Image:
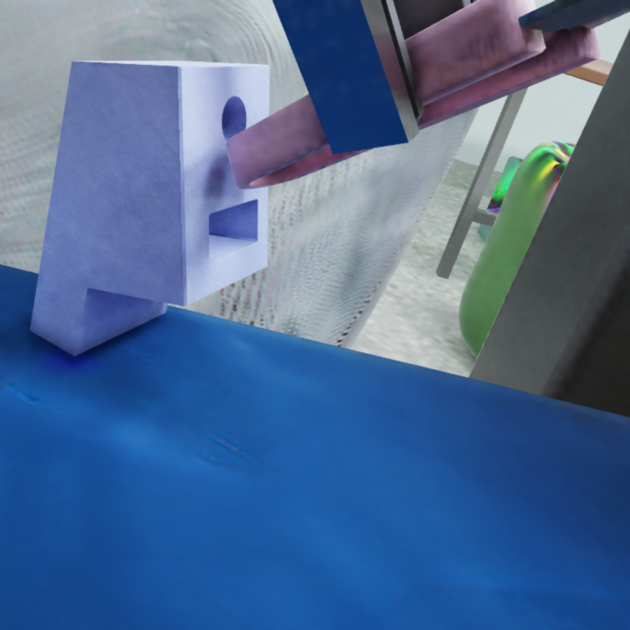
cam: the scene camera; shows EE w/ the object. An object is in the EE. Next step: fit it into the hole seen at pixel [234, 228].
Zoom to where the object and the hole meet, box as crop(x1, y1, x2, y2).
crop(150, 20, 530, 400)
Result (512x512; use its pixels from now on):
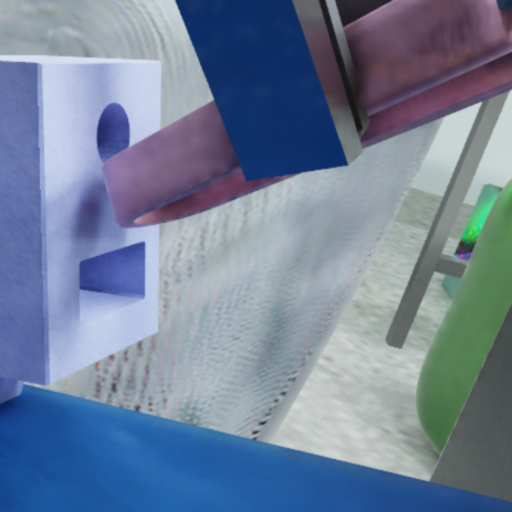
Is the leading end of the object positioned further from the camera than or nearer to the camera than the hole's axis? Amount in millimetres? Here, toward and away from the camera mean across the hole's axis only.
nearer, 4.7 mm
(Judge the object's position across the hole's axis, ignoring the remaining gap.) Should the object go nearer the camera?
No
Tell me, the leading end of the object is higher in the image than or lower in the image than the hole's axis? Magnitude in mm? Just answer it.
higher, 13.9 mm
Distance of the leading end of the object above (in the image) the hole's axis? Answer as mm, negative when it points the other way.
13.9
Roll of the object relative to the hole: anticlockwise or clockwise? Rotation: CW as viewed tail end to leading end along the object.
clockwise
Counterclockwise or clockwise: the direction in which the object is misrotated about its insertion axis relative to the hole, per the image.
clockwise
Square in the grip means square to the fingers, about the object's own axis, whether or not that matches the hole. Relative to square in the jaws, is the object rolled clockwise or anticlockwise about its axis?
clockwise
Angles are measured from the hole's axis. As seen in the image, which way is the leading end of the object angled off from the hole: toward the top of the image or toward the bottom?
bottom
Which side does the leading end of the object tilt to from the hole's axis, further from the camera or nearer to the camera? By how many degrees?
further, 20.9°
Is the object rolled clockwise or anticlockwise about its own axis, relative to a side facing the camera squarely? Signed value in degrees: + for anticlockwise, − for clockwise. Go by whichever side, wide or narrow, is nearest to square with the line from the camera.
-14.4
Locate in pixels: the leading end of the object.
(128,199)
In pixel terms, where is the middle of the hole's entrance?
(114,281)
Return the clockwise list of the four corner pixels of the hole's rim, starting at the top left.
(79,261), (145,240), (145,298), (80,325)
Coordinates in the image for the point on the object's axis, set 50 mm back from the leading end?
(367,90)
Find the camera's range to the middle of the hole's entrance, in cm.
18.3 cm
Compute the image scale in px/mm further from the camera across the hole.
2.9
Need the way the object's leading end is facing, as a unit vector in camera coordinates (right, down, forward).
[-0.70, 0.16, 0.70]
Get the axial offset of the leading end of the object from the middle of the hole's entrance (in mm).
3.7 mm
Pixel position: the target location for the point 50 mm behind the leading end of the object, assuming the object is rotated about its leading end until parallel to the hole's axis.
(422,231)
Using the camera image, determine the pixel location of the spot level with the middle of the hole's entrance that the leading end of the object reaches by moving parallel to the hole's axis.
(109,197)
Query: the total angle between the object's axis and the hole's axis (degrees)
28.5°
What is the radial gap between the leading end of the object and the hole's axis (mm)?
14.7 mm
